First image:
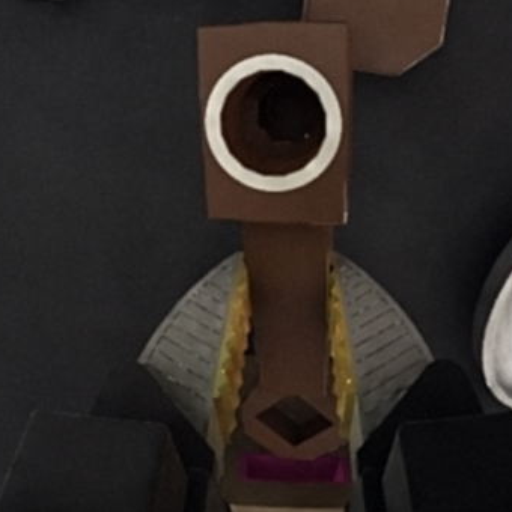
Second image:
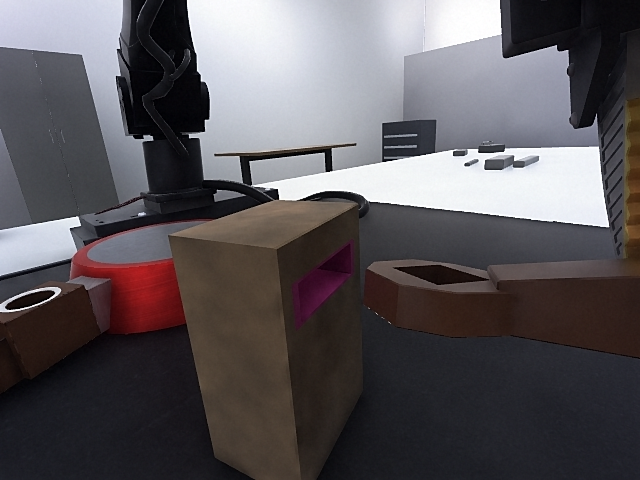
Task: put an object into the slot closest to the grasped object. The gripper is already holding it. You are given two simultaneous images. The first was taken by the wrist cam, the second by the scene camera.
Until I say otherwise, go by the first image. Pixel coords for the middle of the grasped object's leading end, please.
[296, 448]

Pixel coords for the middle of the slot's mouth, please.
[295, 468]

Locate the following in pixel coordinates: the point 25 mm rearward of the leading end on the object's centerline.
[296, 392]

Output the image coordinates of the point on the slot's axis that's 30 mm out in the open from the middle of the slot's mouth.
[306, 411]

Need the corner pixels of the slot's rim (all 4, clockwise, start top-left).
[247, 453], [340, 457], [344, 481], [246, 478]

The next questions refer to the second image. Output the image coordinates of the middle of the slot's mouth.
[329, 277]

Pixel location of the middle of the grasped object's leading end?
[368, 282]

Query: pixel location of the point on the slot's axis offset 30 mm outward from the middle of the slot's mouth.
[436, 295]

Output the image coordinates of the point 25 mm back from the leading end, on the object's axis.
[466, 296]

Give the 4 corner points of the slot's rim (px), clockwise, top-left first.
[297, 283], [350, 242], [351, 273], [301, 322]

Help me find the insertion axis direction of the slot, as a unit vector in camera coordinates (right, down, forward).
[-0.88, -0.09, 0.46]

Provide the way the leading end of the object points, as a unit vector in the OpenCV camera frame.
[-0.93, -0.10, 0.35]

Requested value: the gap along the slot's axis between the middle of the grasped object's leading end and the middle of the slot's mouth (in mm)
11.9

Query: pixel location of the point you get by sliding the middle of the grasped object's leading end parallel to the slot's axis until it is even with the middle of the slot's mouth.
[330, 276]

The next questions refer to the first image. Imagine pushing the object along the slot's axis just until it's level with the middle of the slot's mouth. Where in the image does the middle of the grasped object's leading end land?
[292, 468]

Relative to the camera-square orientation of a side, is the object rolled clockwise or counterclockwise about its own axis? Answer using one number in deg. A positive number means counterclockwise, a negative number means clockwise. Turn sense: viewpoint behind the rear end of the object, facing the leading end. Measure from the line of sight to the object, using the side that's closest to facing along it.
-9

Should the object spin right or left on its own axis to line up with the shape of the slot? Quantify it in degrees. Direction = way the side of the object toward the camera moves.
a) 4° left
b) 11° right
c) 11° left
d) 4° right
b

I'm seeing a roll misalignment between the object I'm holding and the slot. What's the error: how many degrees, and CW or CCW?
11° CW

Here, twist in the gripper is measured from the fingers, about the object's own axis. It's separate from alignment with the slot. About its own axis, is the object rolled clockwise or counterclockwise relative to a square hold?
clockwise

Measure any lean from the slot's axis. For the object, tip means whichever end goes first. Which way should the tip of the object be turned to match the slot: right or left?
Left

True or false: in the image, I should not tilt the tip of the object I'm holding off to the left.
False

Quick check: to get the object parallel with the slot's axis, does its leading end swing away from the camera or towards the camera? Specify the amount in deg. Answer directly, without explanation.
1° away

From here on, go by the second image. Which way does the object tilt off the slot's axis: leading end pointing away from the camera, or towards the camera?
towards

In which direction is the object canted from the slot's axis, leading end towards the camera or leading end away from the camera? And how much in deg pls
7° towards
